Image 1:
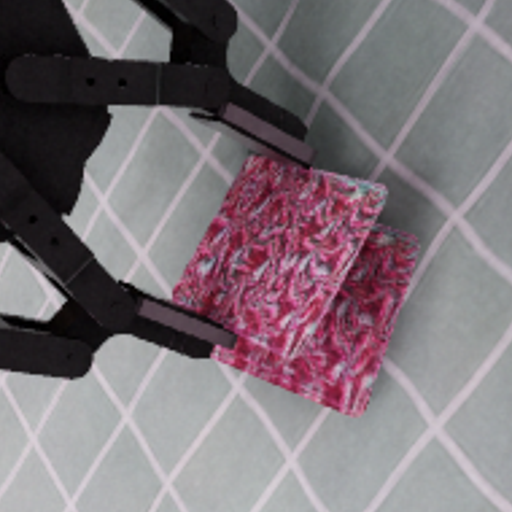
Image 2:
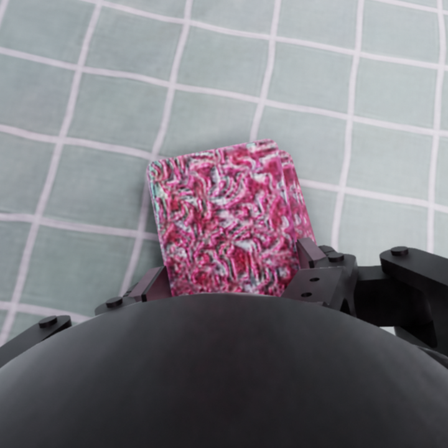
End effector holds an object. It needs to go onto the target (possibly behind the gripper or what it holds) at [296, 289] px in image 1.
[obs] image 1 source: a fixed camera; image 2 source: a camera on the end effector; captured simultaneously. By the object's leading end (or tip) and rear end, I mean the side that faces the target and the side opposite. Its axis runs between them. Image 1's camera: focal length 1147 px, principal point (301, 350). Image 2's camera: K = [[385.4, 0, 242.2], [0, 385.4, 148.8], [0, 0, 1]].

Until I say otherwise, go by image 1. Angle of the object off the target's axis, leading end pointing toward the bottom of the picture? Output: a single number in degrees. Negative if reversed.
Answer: 16
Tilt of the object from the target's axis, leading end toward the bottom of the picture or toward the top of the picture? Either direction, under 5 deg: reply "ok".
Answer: Down
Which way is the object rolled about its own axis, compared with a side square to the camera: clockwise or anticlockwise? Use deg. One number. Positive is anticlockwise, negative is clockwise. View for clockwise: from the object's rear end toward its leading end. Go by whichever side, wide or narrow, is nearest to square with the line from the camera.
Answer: 5
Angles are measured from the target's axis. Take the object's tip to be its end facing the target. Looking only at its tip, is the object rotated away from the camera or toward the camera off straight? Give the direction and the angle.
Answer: Toward the camera, 11°
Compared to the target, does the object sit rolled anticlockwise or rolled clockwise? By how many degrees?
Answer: 0 deg
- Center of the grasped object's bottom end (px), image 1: (254, 278)
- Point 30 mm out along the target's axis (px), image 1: (229, 271)
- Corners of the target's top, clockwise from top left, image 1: (241, 177), (423, 237), (360, 418), (190, 333)
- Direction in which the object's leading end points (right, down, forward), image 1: [0.70, 0.44, 0.57]
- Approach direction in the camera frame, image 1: [0.68, 0.15, 0.72]
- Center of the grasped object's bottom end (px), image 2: (253, 247)
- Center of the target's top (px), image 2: (249, 247)
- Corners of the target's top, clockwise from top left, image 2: (173, 168), (288, 148), (330, 332), (204, 363)
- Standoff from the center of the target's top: 1.94 cm
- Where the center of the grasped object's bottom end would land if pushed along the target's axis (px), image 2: (249, 246)
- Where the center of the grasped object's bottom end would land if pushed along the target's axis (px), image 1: (297, 290)
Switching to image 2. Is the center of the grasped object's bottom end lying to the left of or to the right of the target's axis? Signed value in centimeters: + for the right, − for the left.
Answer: -0.01
